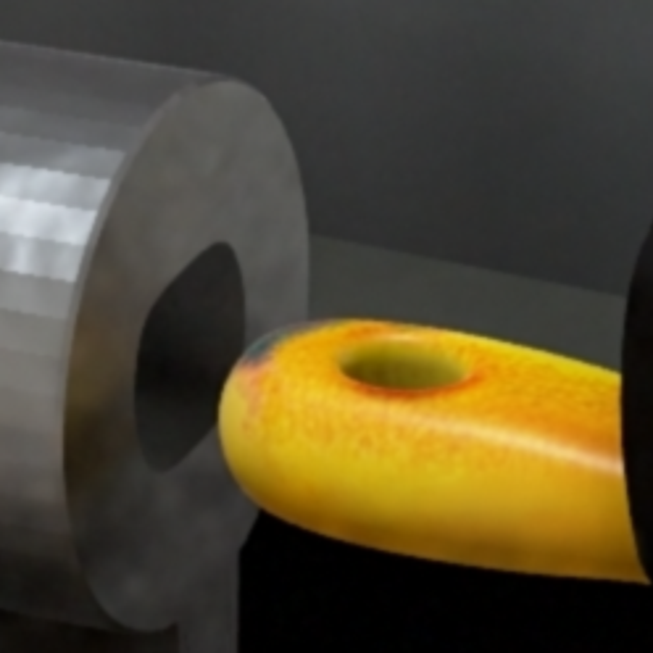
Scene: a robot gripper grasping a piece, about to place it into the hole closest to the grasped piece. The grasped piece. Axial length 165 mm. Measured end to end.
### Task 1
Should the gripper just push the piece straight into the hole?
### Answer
No. Move the piece 3.2 mm up in the image and 7.1 mm away from the camera. Then guide it straight in.

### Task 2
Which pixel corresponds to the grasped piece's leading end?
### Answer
(224,402)

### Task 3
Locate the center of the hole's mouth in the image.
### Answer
(190,357)

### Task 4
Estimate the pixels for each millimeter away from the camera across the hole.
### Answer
5.0

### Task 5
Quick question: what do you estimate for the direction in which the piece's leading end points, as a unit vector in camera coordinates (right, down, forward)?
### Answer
[-0.88, -0.17, 0.45]

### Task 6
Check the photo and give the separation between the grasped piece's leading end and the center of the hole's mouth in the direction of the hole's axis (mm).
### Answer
6.8 mm

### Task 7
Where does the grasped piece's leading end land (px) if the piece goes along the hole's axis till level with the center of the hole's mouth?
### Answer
(148,388)

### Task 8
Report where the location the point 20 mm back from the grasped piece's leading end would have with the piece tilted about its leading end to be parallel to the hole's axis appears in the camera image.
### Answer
(450,442)
